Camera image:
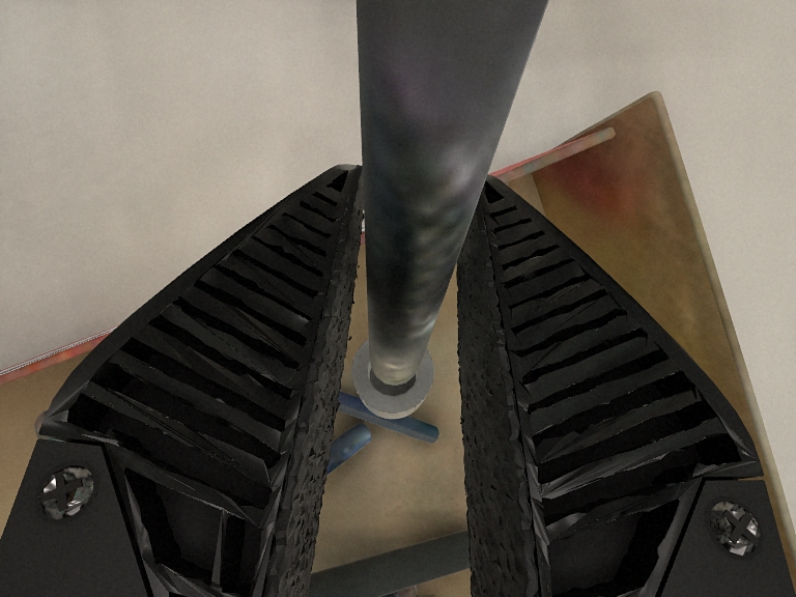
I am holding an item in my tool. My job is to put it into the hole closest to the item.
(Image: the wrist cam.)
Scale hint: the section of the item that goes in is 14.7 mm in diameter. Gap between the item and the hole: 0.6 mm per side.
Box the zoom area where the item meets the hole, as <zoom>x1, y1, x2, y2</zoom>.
<zoom>340, 280, 500, 440</zoom>
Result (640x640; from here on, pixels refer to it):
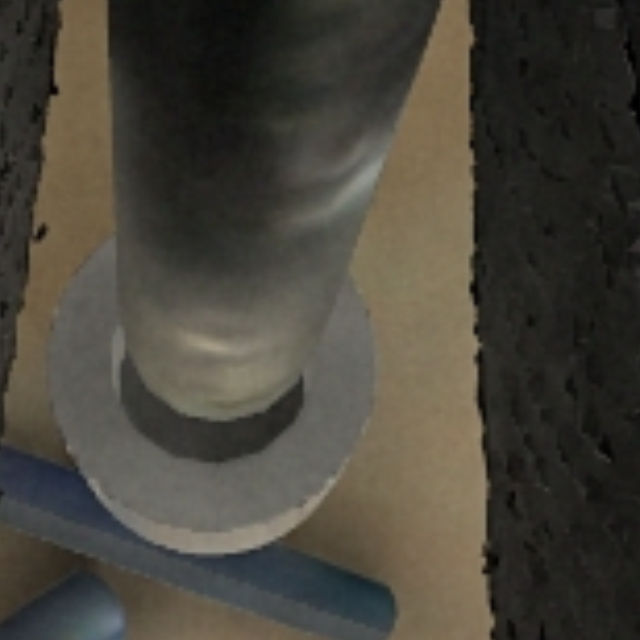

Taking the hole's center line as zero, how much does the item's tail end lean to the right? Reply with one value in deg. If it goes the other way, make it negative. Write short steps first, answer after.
Leading end at (218, 333)
50 mm back along its center line: (262, 47)
If it were straight, that would be at (224, 137)
The difference has a component of 38.0 px to the right
At about 21.53 px/mm, that's 38.0 / 21.53 = 1.8 mm
Its tail end leans asin(1.8 / 50) = 2° that way, so its leading end points to the left
Answer: 2

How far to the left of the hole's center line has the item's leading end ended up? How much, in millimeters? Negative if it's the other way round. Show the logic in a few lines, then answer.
Leading end at (218, 333), hole at (212, 360)
Gap along the axis ≈ 9.7 mm
Pushed straight in, it lands at (217, 355)
Its miss has a component of 5.6 px to the right
Scale that way ≈ 12.86 px/mm
Offset = 5.6 / 12.86 = 0.4 mm
Answer: -0.4

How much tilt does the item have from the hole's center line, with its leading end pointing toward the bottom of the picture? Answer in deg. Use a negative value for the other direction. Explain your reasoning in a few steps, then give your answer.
Leading end at (218, 333)
50 mm back along its center line: (262, 47)
If it were straight, that would be at (224, 137)
The difference has a component of 91.5 px toward the top of the picture
At about 20.33 px/mm, that's 91.5 / 20.33 = 4.5 mm
Its tail end leans asin(4.5 / 50) = 5° that way, so its leading end points toward the bottom of the picture
Answer: 5

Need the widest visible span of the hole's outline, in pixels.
204 px

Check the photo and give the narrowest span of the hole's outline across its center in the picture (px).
198 px

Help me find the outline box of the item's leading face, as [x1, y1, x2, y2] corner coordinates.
[127, 245, 309, 425]

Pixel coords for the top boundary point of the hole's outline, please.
(212, 260)

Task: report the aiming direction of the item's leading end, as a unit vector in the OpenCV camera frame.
[-0.05, 0.40, 0.91]

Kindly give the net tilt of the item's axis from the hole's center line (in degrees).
6°
